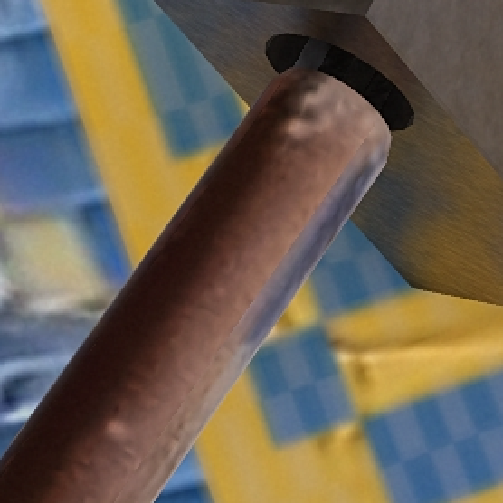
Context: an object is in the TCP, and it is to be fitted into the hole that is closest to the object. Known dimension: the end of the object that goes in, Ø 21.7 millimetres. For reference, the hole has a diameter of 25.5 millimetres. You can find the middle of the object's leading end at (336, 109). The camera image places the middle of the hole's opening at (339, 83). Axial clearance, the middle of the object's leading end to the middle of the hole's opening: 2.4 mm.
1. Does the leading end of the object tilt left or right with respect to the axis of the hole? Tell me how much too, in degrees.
Right, 5°
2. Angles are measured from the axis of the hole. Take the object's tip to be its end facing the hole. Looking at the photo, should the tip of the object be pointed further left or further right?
It should be pointed further left.
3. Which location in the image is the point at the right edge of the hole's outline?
(412, 124)
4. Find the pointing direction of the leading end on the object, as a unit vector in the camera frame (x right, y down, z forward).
[0.52, -0.73, 0.44]
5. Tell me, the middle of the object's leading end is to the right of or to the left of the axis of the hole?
Right
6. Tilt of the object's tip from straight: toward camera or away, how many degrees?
Away, 2°
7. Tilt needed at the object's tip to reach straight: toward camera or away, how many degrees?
Toward, 2°
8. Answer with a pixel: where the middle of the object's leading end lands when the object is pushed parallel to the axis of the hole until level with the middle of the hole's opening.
(343, 97)
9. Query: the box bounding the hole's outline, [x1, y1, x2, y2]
[265, 33, 413, 131]
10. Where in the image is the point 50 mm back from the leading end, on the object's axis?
(158, 363)
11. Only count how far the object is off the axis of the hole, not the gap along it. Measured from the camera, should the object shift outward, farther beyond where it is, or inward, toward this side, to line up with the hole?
Inward
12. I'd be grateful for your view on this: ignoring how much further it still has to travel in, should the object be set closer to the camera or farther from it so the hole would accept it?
closer
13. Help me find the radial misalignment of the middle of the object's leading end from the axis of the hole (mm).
4.7 mm
